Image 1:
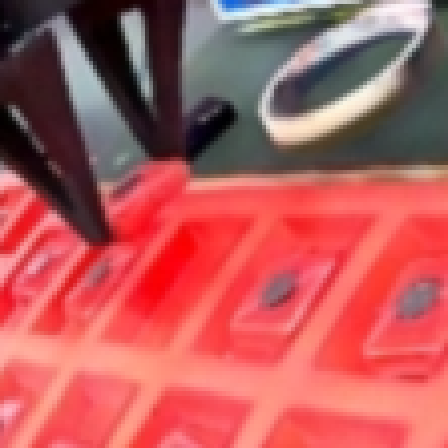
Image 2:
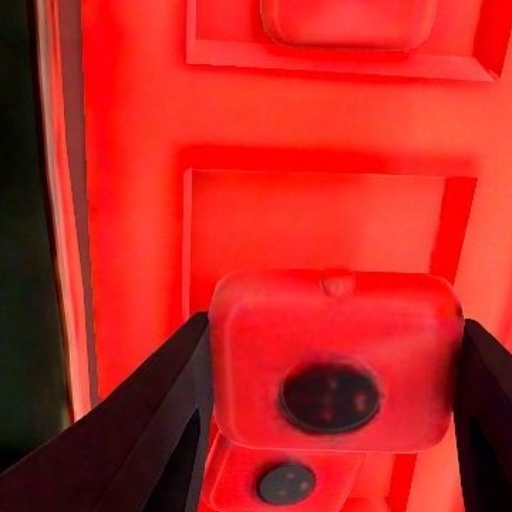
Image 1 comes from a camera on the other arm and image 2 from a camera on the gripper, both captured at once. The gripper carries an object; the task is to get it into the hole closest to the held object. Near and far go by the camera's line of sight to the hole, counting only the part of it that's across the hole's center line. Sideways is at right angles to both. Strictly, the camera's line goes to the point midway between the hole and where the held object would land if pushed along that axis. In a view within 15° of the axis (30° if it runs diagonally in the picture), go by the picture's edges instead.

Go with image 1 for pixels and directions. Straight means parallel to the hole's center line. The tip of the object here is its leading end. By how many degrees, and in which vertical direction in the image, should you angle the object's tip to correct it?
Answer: 8° up

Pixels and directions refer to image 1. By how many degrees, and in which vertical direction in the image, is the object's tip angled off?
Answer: 8° down

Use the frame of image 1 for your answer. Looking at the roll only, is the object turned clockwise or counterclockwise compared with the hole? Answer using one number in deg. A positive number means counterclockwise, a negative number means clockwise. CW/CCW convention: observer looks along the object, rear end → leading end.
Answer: 5

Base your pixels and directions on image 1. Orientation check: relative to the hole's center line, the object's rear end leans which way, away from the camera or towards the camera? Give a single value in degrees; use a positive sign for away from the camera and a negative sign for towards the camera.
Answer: 4

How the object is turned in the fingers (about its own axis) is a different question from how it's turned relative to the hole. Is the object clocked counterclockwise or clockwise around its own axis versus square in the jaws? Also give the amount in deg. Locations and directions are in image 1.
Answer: 0°

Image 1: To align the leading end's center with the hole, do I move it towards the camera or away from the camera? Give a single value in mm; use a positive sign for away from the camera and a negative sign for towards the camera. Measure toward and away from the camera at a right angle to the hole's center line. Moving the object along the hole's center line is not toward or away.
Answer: 3.4

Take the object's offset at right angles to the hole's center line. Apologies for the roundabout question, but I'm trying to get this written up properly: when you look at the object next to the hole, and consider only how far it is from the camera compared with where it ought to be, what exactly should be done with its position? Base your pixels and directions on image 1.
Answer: Move it farther from the camera

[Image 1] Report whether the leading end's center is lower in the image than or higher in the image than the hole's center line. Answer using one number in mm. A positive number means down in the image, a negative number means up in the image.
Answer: -4.4

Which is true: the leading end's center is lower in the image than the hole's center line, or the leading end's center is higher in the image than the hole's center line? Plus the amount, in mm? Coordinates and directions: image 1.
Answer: higher, 4.4 mm
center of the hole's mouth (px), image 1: (170, 280)
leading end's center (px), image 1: (138, 213)
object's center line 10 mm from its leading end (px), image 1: (126, 188)
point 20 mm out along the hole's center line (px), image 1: (141, 239)
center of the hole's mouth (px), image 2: (324, 268)
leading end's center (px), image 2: (334, 346)
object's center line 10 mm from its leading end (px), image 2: (333, 391)
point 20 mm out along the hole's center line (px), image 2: (338, 332)
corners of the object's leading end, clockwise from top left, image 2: (211, 261), (463, 269), (442, 421), (220, 414)
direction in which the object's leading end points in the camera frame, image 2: [0.02, -0.41, 0.91]
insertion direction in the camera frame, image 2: [-0.14, -0.41, 0.90]
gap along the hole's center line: 29.2 mm
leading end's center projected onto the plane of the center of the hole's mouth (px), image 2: (315, 249)
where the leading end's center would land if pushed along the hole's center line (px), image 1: (180, 275)

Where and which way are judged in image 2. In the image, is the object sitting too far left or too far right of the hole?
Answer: Left

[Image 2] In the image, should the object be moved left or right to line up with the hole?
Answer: Right
